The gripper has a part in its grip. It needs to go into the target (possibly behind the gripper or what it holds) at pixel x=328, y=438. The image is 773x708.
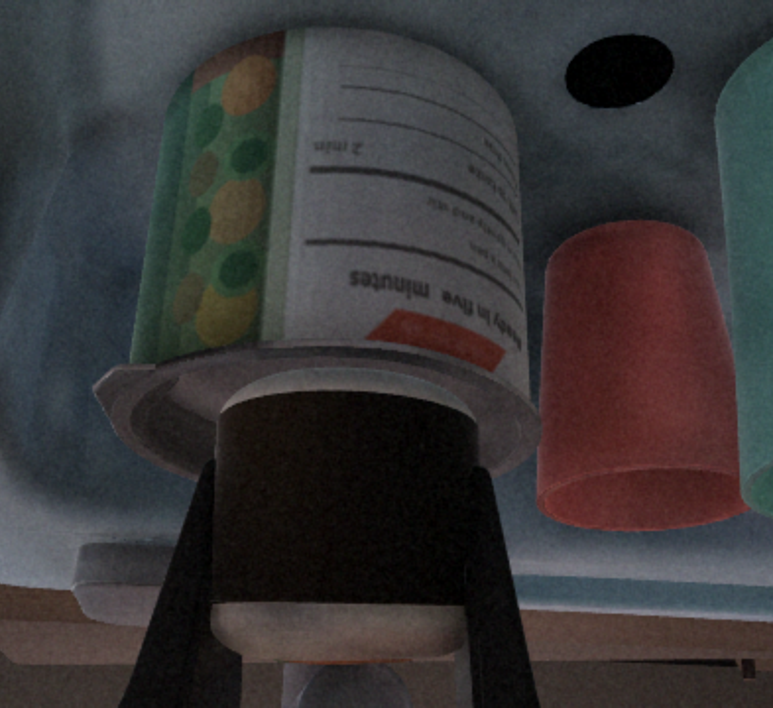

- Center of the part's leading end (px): (350, 393)
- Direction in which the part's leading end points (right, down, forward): [0.01, -0.95, 0.30]
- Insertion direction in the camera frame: [0.02, -0.90, 0.43]
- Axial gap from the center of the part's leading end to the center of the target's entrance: 0.0047 m
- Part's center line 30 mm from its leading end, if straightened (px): (341, 631)
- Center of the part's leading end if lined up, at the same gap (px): (327, 466)
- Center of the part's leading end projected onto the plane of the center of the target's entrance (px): (351, 360)
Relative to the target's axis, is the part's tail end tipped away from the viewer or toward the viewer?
Away
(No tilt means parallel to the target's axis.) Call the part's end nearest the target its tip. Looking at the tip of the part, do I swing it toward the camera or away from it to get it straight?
Away
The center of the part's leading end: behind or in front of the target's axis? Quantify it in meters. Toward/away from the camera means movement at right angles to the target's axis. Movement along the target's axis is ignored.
In front, 0.0291 m
